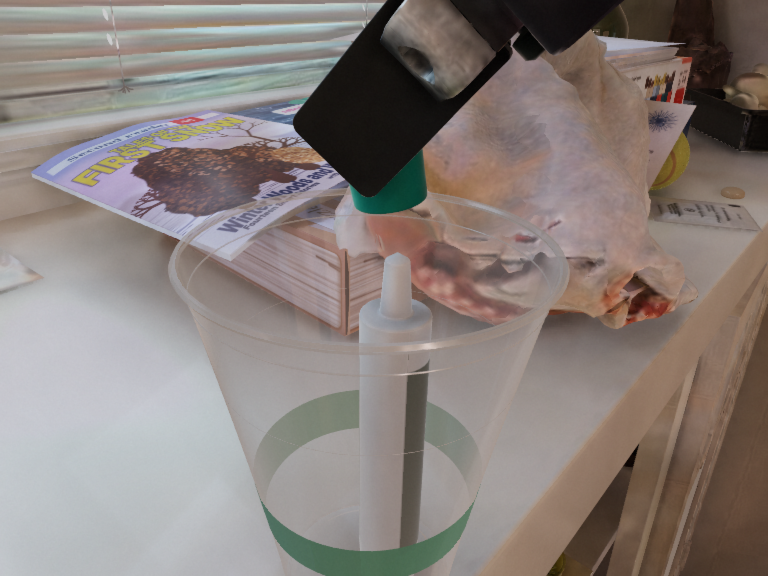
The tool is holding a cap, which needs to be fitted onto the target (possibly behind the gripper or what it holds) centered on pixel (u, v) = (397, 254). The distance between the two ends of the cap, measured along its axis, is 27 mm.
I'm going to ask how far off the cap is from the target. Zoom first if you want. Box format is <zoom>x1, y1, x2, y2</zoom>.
<zoom>350, 170, 450, 270</zoom>
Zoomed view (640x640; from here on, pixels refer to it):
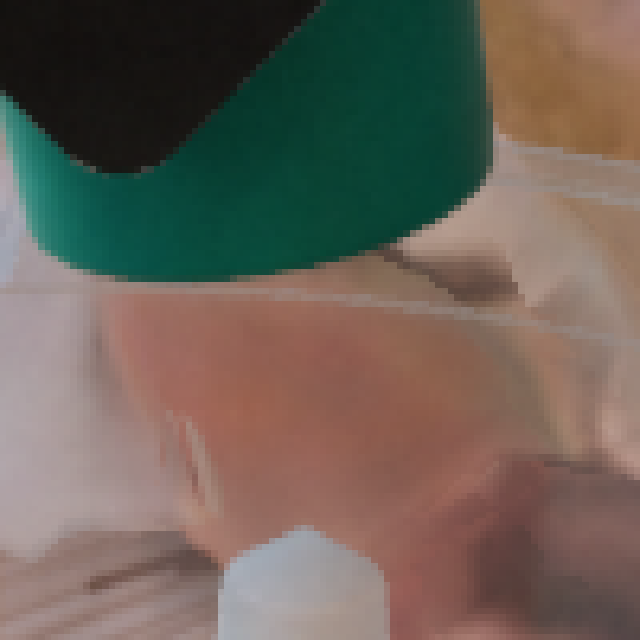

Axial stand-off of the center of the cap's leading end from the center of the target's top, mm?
13.0 mm

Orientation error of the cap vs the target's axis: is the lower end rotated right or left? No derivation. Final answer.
Right

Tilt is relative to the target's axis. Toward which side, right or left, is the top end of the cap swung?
left

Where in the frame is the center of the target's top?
(305, 541)

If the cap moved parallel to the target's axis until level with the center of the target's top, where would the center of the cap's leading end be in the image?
(254, 540)

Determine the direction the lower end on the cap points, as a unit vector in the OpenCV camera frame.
[0.17, 0.89, 0.42]

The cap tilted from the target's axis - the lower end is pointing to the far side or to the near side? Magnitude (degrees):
0.7° to the near side
